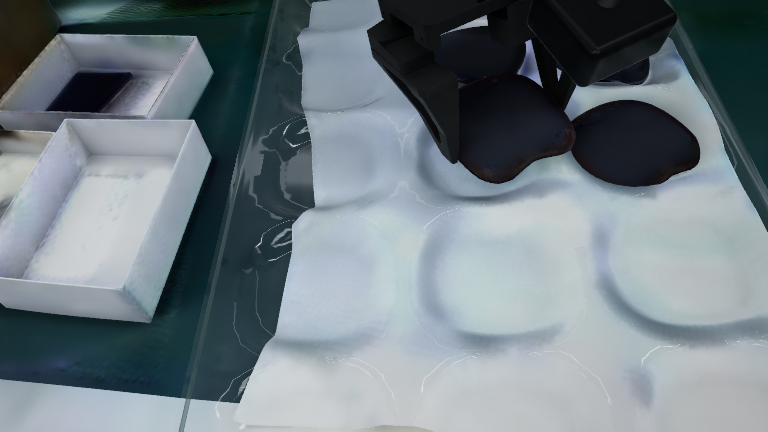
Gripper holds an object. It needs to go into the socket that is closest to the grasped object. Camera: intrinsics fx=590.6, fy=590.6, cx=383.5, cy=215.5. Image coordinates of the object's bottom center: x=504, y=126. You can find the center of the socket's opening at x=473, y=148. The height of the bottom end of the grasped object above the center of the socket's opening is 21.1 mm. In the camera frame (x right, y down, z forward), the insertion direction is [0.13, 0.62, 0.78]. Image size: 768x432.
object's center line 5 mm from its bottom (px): x=505, y=121
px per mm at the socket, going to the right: 1.5
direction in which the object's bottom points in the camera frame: [0.05, 0.51, 0.86]
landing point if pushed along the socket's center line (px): x=503, y=150
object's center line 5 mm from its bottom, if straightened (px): x=504, y=120
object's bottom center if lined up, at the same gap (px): x=472, y=125
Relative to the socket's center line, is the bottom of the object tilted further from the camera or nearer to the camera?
further
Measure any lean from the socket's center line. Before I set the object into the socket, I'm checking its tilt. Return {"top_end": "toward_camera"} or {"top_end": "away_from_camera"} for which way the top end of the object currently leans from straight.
{"top_end": "toward_camera"}
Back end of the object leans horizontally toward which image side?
Right
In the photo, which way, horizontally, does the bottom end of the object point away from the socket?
Left
